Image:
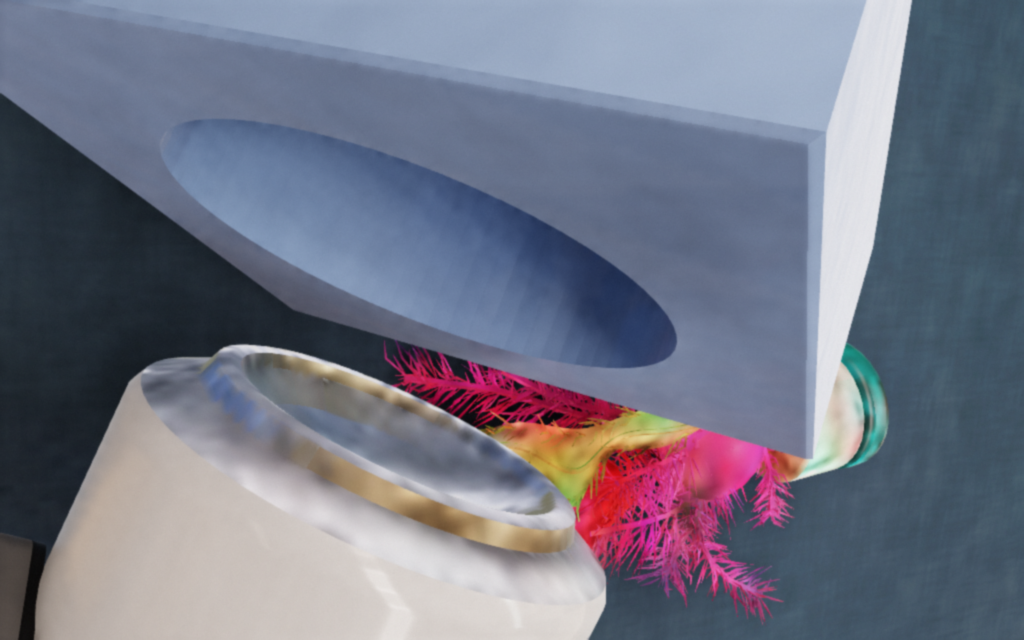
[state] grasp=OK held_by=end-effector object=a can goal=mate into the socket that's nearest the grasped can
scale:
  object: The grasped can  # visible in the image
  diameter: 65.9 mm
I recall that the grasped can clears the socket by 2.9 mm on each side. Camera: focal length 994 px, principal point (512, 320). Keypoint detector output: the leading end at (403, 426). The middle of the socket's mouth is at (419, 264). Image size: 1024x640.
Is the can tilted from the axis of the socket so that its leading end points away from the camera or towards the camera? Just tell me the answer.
Towards
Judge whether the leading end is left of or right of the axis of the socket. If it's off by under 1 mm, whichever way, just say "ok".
Right
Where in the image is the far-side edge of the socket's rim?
(403, 316)
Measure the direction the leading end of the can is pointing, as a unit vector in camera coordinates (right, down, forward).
[0.44, -0.90, -0.07]
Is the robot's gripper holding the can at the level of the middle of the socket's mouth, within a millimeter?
No
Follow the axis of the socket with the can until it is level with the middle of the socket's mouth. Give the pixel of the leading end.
(461, 279)
